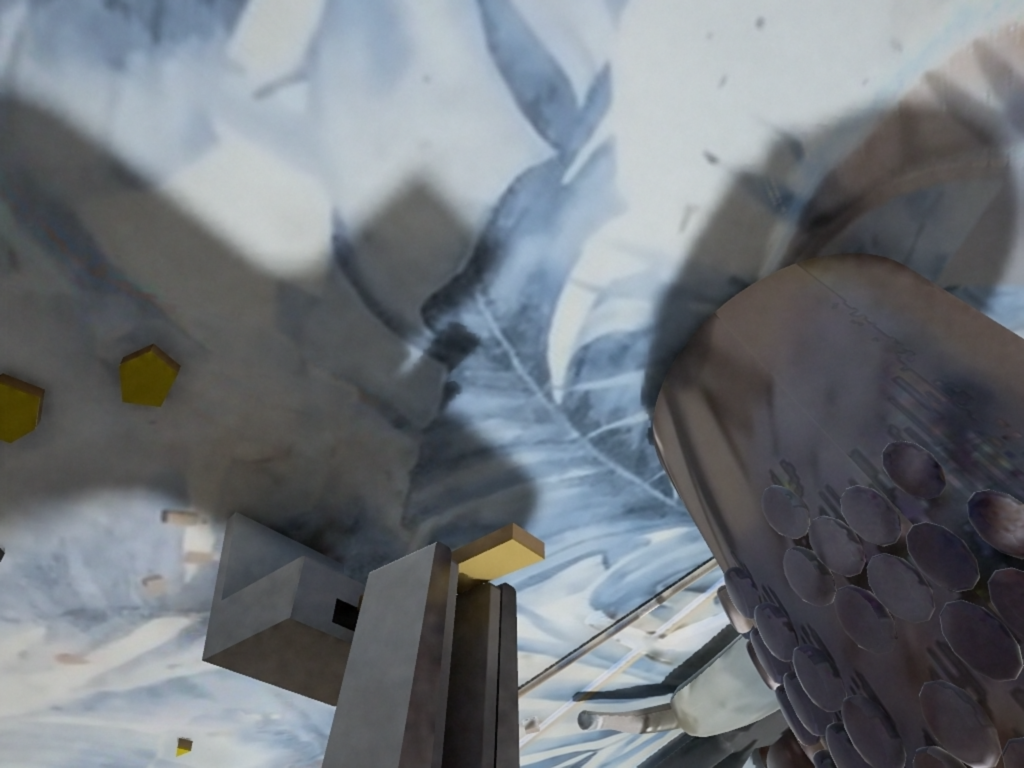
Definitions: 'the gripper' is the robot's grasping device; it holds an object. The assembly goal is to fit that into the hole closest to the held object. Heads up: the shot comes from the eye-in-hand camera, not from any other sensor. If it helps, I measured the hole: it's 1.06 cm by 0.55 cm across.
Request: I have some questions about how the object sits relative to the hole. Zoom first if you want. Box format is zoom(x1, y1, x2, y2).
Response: zoom(310, 550, 430, 670)
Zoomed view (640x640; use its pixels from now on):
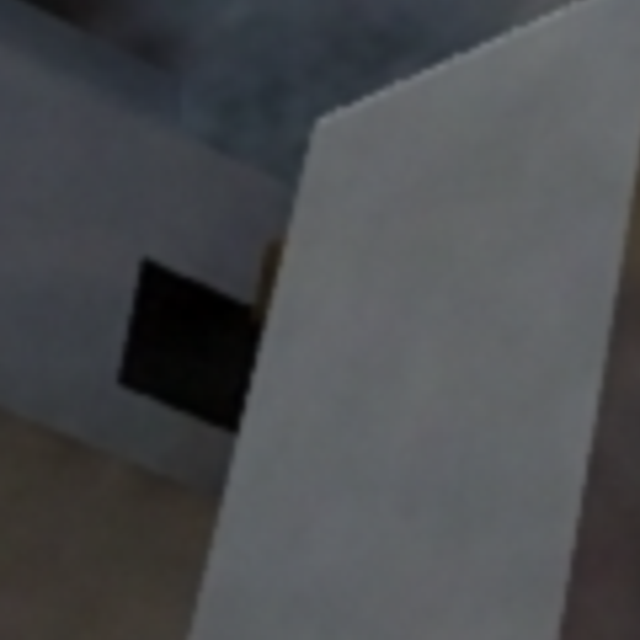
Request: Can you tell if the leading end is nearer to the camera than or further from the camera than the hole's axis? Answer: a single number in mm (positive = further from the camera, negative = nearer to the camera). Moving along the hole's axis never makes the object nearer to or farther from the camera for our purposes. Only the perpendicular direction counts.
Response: 3
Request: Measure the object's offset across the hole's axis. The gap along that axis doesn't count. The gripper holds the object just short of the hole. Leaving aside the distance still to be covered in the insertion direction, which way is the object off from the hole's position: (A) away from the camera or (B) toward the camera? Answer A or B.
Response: A
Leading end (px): [324, 319]
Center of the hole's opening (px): [230, 364]
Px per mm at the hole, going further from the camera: 18.9
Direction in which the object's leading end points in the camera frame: [-0.76, 0.44, 0.48]
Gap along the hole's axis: 3 mm
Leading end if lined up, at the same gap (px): [272, 345]
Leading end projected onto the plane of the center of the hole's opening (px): [283, 338]
